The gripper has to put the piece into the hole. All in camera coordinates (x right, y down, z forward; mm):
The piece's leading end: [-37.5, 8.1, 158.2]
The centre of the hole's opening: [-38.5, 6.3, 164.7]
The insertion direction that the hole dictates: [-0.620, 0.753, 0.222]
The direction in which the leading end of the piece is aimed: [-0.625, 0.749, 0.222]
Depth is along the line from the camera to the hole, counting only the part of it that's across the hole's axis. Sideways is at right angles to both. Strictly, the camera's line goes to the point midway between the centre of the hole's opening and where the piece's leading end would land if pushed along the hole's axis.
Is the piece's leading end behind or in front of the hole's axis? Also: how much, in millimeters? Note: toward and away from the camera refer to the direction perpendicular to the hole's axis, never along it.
6.7 mm in front

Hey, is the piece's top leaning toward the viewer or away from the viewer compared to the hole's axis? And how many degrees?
0 degrees

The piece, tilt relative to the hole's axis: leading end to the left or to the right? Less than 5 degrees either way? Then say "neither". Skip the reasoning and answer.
neither
